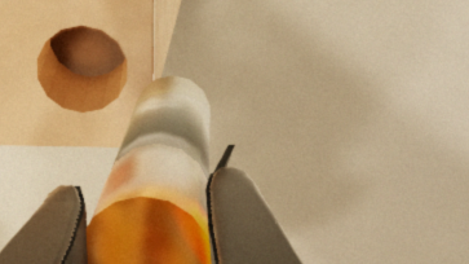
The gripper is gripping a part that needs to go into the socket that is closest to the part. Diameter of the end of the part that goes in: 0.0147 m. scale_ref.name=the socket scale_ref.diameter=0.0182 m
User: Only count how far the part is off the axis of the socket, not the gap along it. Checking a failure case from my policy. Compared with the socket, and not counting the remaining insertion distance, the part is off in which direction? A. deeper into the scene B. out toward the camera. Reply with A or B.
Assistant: A
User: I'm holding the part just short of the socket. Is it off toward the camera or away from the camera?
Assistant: It's off away from the camera.
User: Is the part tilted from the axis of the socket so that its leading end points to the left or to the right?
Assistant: right
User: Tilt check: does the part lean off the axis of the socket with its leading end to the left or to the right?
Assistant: right
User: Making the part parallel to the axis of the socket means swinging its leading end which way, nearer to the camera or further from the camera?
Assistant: nearer
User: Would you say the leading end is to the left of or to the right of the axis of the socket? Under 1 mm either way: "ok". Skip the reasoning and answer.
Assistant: right
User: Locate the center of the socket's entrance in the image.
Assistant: x=82, y=69
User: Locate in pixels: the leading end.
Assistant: x=172, y=111
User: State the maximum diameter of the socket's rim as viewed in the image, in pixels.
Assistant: 92
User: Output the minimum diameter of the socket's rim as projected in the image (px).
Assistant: 85
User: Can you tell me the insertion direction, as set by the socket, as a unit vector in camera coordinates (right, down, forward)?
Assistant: [0.08, -0.31, 0.95]
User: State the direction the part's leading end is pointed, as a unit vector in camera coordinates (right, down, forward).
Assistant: [0.12, -0.17, 0.98]
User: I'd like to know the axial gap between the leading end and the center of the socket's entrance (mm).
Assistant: 4
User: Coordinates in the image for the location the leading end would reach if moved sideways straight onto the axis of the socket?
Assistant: x=80, y=75
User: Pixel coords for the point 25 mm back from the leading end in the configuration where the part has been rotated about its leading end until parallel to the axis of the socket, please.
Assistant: x=173, y=164
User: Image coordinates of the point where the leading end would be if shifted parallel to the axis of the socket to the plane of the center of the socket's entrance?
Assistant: x=172, y=104
